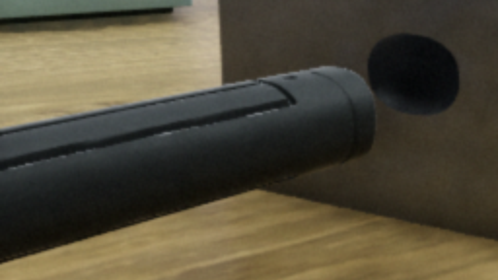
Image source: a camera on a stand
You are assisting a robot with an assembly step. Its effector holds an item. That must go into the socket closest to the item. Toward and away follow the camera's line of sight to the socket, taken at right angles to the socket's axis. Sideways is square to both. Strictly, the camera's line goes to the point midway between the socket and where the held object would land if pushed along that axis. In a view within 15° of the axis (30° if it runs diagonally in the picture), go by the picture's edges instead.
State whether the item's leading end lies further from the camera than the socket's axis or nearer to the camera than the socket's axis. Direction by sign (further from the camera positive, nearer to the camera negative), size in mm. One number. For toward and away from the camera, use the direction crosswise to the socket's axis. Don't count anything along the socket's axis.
1

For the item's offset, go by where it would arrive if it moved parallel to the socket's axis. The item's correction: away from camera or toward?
Toward the camera.

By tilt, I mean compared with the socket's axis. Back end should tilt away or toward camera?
toward

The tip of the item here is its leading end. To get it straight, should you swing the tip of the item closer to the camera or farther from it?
farther

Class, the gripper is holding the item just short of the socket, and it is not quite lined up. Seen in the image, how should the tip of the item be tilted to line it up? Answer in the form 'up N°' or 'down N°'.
up 8°

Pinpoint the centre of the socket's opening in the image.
[412, 74]

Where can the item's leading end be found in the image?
[347, 110]

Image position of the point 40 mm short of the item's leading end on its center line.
[89, 171]

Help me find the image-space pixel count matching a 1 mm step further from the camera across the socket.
4.6

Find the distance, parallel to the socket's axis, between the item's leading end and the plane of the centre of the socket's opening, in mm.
20 mm

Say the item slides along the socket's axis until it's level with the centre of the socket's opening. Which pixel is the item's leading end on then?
[411, 83]

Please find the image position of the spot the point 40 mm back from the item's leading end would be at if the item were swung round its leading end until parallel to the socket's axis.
[142, 198]
